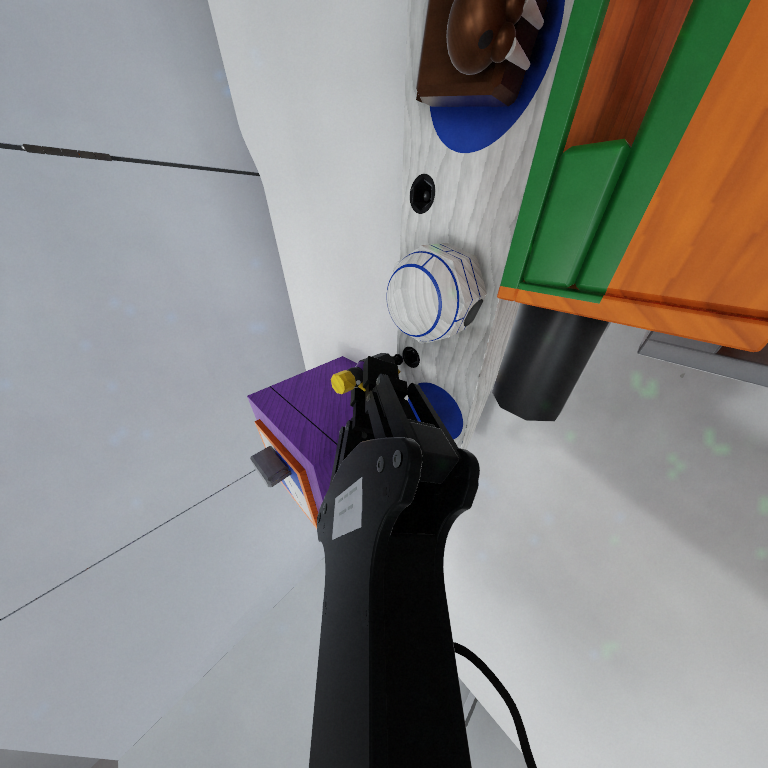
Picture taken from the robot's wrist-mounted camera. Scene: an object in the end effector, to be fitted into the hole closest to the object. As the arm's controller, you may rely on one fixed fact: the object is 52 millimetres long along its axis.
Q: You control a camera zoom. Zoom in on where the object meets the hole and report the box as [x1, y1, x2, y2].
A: [340, 320, 440, 420]
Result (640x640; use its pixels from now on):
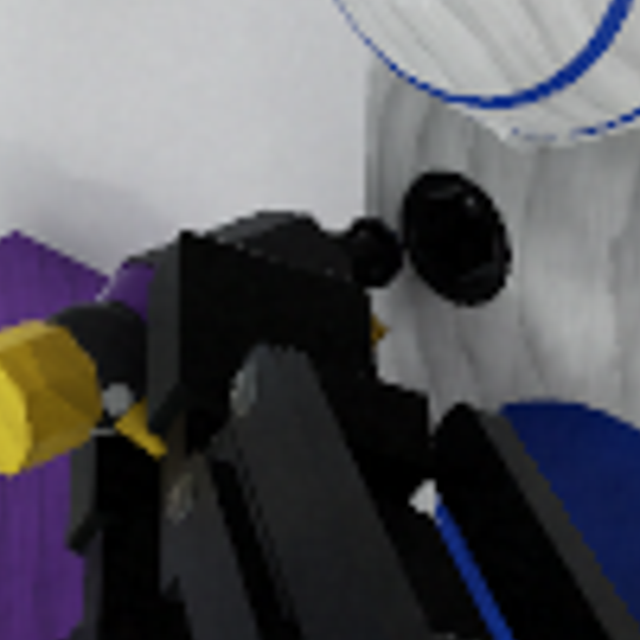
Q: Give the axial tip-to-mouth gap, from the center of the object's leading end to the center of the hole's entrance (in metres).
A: 0.0013 m
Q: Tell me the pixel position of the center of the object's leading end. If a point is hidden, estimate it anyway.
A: (385, 247)
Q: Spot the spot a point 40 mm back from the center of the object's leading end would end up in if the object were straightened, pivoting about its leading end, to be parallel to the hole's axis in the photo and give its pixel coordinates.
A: (75, 406)
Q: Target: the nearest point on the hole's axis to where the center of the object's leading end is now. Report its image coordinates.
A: (445, 243)
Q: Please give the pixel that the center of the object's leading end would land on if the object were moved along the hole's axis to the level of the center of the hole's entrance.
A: (394, 242)
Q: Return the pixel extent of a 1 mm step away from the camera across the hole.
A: 7.3
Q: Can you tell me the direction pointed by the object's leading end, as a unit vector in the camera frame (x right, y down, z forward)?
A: [0.65, -0.32, 0.69]
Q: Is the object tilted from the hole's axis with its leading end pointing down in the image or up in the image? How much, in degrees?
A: Down, 3 degrees
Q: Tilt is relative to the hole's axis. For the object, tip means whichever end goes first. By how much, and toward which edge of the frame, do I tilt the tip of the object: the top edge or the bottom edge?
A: 3° toward the top edge
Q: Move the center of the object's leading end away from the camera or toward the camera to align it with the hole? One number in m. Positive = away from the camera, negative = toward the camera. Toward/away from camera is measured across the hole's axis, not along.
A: -0.0078
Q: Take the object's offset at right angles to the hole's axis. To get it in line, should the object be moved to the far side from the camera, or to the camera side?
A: To the camera side, 7.8 mm.
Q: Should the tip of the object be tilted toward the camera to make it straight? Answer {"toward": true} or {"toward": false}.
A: {"toward": true}
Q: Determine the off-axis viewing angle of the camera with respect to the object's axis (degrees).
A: 41 degrees
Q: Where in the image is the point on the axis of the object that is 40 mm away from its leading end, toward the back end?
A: (92, 368)
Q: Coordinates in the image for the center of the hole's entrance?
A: (454, 238)
